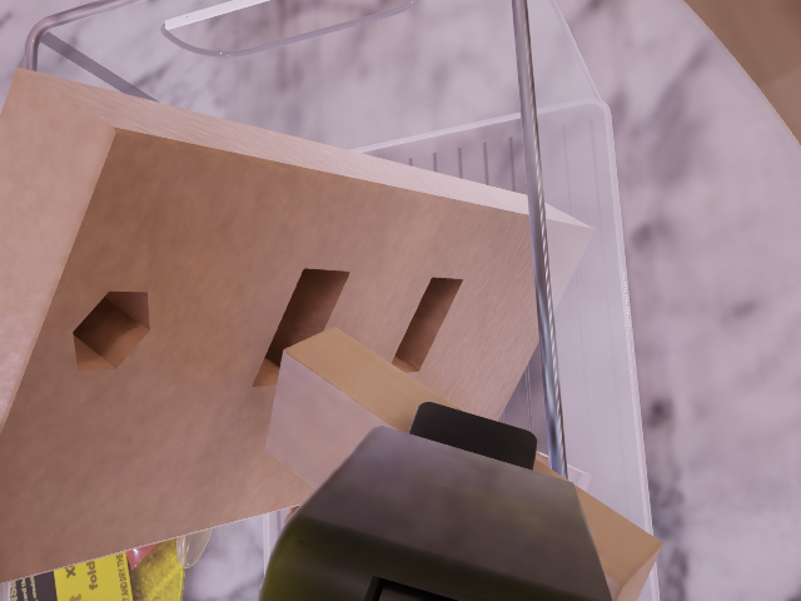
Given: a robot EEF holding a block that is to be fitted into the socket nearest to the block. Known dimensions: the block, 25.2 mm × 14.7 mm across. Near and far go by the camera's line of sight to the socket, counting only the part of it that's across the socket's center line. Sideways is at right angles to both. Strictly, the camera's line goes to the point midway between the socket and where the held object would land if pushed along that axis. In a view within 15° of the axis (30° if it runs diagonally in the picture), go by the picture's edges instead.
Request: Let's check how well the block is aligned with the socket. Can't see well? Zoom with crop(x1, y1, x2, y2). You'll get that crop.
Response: crop(40, 160, 400, 520)
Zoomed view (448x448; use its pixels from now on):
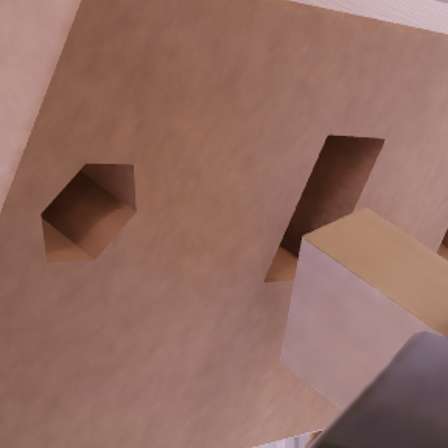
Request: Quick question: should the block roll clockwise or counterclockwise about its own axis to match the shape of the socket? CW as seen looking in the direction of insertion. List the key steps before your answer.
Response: Across its leading end, its midline runs from [310, 344] to [334, 219]
Matched to the socket, that would run from [292, 351] to [352, 215]
So it's rolled about 20° counterclockwise
So: clockwise
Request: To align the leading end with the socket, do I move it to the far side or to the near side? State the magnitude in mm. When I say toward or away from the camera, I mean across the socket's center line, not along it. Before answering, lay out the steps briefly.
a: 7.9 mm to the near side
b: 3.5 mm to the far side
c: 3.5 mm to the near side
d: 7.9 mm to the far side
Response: Leading end at [321, 284], socket at [325, 209]
Gap along the axis ≈ 12.1 mm
Pushed straight in, it lands at [269, 246]
Its miss has a component of 24.4 px to the near side
Scale that way ≈ 3.08 px/mm
Offset = 24.4 / 3.08 = 7.9 mm
So: d
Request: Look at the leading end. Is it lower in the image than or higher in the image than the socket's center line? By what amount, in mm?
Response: lower, 10.5 mm
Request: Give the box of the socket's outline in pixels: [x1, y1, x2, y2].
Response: [262, 134, 386, 282]
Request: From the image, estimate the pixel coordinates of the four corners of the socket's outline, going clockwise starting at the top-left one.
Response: [327, 134], [386, 138], [323, 277], [262, 282]
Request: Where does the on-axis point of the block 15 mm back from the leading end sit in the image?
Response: [390, 333]
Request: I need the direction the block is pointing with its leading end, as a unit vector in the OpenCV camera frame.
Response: [-0.75, -0.47, 0.46]
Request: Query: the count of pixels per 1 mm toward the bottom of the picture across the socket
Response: 5.9
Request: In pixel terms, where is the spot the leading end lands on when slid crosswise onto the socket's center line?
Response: [377, 244]
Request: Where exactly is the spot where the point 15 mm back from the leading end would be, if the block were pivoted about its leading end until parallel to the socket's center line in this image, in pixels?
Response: [390, 333]
